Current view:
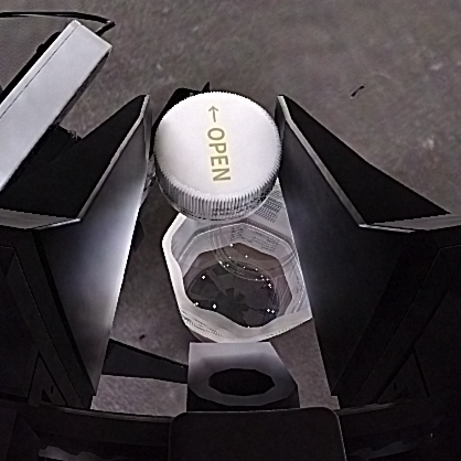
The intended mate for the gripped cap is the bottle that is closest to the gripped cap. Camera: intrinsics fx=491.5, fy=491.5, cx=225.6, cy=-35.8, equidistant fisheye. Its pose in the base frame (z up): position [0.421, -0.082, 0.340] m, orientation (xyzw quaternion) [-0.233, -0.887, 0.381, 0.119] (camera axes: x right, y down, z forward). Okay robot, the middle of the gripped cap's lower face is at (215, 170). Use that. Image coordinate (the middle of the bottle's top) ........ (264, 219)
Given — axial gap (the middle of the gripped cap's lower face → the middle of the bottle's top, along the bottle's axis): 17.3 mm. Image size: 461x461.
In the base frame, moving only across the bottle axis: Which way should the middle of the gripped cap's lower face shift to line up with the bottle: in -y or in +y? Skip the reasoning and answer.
+y

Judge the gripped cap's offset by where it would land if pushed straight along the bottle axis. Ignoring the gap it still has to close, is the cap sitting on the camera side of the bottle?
No

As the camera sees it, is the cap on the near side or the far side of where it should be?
the far side

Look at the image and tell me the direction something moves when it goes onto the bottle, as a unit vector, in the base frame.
[0.00, 0.00, -1.00]

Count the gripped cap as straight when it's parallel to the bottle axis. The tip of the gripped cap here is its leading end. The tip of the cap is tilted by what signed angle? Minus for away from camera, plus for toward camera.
+4°

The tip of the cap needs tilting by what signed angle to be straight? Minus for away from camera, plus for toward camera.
-4°

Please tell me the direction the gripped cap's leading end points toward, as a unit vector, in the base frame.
[0.05, 0.04, -1.00]

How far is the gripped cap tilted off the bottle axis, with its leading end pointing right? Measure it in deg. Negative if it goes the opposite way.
-1

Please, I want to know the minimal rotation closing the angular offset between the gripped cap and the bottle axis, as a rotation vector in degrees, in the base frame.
[-2, 3, 0]
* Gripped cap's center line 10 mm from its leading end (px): (217, 152)
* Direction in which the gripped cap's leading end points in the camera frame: [-0.06, 0.77, 0.64]
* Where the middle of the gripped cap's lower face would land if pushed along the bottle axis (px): (215, 193)
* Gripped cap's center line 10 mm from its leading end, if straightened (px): (216, 154)
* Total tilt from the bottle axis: 4 degrees
